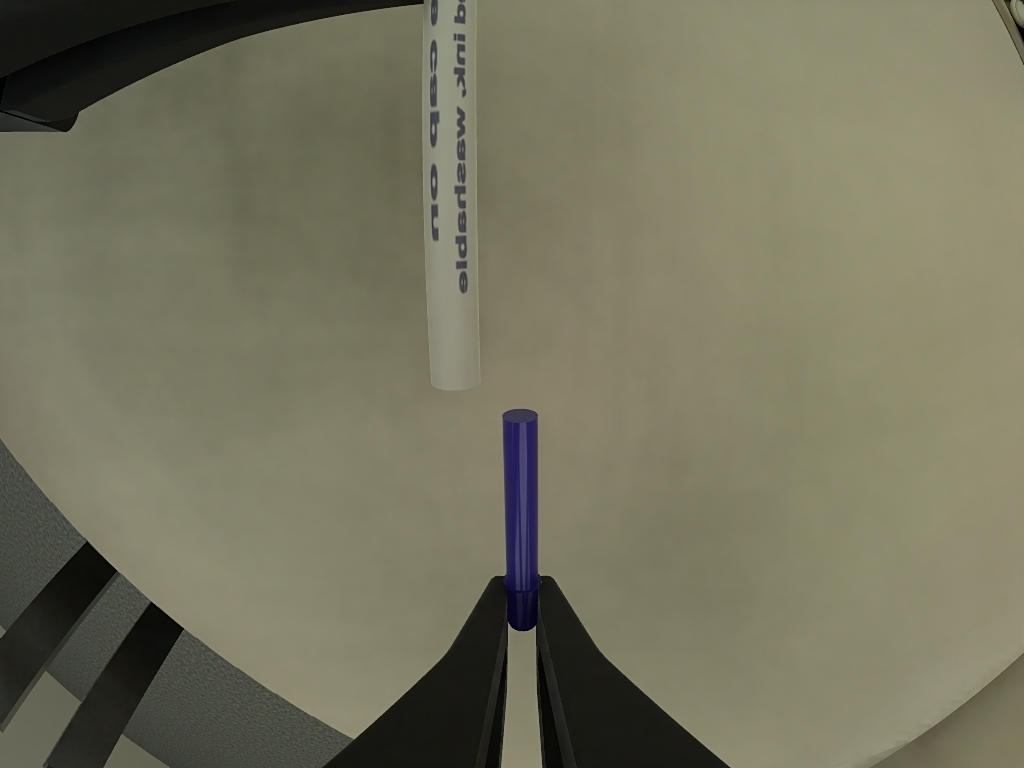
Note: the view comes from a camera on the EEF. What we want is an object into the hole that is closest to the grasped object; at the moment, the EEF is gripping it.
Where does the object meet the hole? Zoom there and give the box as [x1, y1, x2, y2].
[400, 340, 650, 590]
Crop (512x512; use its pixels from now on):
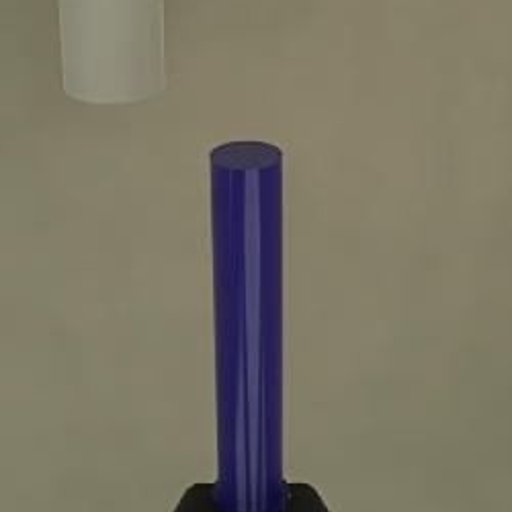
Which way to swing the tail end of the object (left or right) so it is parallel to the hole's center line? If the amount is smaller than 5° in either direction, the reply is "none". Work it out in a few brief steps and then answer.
Leading end at (245, 154)
30 mm back along its center line: (250, 442)
If it were straight, that would be at (245, 441)
The difference has a component of 4.8 px right
At about 10.49 px/mm, that's 4.8 / 10.49 = 0.5 mm
Its tail end leans asin(0.5 / 30) = 1° that way, so its leading end points left
Final answer: none
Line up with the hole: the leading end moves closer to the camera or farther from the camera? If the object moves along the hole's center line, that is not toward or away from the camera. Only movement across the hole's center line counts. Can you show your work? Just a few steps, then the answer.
Leading end at (245, 154), hole at (114, 85)
Gap along the axis ≈ 5.7 mm
Pushed straight in, it lands at (245, 89)
Its miss has a component of 7.1 px closer to the camera
Scale that way ≈ 4.26 px/mm
Offset = 7.1 / 4.26 = 1.7 mm
Final answer: Farther
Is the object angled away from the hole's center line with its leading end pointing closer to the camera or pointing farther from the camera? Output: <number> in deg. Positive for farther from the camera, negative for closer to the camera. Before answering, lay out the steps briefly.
Leading end at (245, 154)
30 mm back along its center line: (250, 442)
If it were straight, that would be at (245, 441)
The difference has a component of 1.8 px closer to the camera
At about 6.62 px/mm, that's 1.8 / 6.62 = 0.3 mm
Its tail end leans asin(0.3 / 30) = 1° that way, so its leading end points farther from the camera
Final answer: 1
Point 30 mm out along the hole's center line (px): (131, 387)
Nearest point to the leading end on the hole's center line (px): (117, 149)
